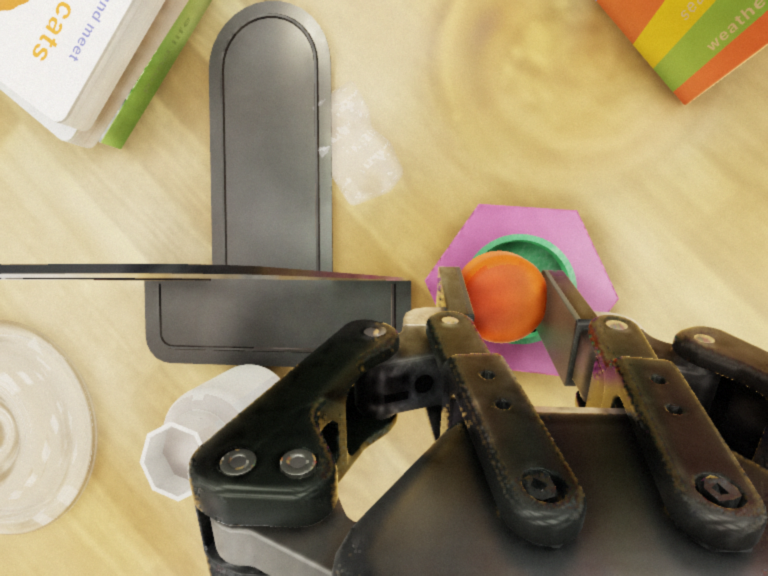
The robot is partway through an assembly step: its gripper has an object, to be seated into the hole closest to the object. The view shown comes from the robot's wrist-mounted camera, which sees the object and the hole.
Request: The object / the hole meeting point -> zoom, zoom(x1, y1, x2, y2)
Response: zoom(380, 190, 620, 430)
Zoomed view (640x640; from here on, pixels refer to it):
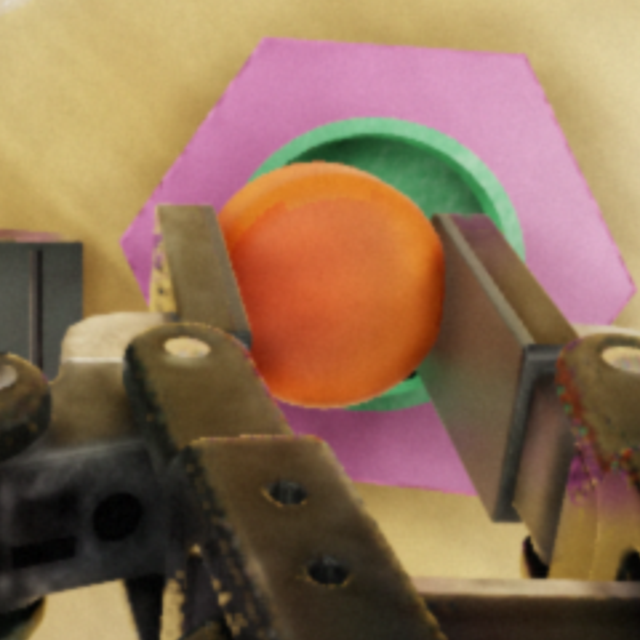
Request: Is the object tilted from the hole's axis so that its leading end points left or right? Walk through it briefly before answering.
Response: Leading end at [310, 274]
10 mm back along its center line: [328, 292]
If it were straight, that would be at [314, 278]
The difference has a component of 14.3 px right
At about 8.41 px/mm, that's 14.3 / 8.41 = 1.7 mm
Its back end leans asin(1.7 / 10) = 10° that way, so its leading end points left
So: Left
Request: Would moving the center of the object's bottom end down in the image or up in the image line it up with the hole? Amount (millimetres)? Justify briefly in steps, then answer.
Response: Leading end at [310, 274], hole at [370, 265]
Gap along the axis ≈ 7.7 mm
Pushed straight in, it lands at [307, 271]
Its miss has a component of 7.0 px down in the image
Scale that way ≈ 7.43 px/mm
Offset = 7.0 / 7.43 = 0.9 mm
So: Up, 0.9 mm
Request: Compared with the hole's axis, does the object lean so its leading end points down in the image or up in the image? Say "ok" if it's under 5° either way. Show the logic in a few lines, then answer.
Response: Leading end at [310, 274]
10 mm back along its center line: [328, 292]
If it were straight, that would be at [314, 278]
The difference has a component of 14.3 px down in the image
At about 8.19 px/mm, that's 14.3 / 8.19 = 1.7 mm
Its back end leans asin(1.7 / 10) = 10° that way, so its leading end points up in the image
So: Up
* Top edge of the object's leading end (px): [316, 160]
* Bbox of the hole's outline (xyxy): [236, 132, 508, 396]
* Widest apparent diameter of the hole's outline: 272 px
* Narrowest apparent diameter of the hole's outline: 262 px
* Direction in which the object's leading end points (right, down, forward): [0.00, -0.22, 0.98]
